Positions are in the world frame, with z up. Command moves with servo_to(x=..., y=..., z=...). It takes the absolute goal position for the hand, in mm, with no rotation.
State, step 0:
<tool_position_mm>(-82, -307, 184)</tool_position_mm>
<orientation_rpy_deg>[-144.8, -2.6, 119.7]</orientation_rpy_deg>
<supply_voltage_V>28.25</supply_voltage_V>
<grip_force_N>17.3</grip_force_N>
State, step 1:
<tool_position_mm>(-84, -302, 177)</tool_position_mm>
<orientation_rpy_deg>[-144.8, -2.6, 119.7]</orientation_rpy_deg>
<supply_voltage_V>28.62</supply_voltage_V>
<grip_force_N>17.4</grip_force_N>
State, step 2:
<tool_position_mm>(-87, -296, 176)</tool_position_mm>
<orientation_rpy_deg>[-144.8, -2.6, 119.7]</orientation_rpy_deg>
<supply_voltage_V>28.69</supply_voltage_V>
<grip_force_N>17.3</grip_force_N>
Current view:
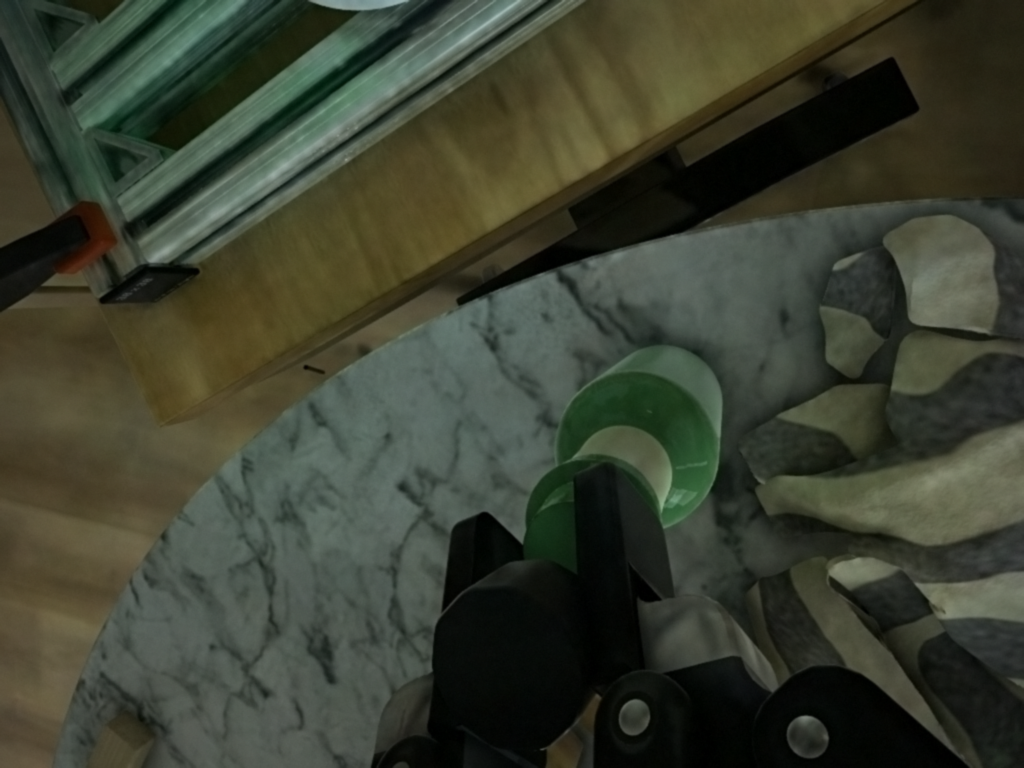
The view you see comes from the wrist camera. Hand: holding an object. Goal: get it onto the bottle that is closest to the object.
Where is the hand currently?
(-87, -296, 176)

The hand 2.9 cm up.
servo_to(x=-87, y=-296, z=205)

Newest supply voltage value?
28.69 V

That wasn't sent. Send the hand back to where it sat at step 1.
servo_to(x=-84, y=-302, z=177)
